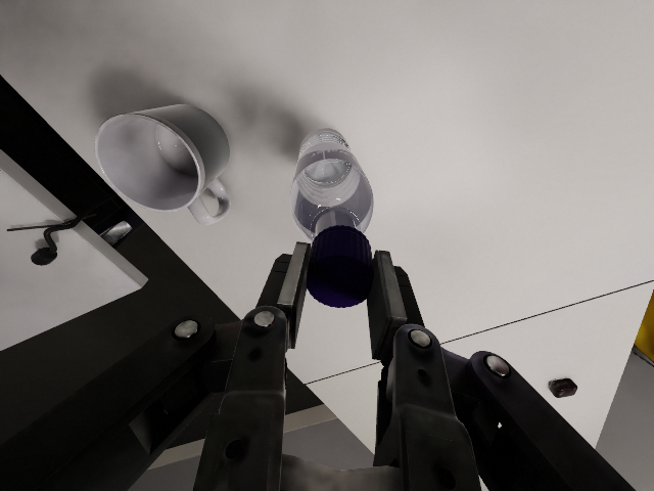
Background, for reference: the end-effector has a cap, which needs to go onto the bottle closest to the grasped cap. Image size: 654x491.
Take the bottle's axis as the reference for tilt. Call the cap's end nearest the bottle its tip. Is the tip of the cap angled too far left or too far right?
Too far right
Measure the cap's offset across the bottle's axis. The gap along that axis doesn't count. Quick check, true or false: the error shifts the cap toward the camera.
True
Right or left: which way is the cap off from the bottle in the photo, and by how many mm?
Right, 1.1 mm
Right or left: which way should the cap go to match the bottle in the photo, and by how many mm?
Left, 1.1 mm
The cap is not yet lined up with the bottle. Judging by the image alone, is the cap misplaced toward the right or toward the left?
Toward the right
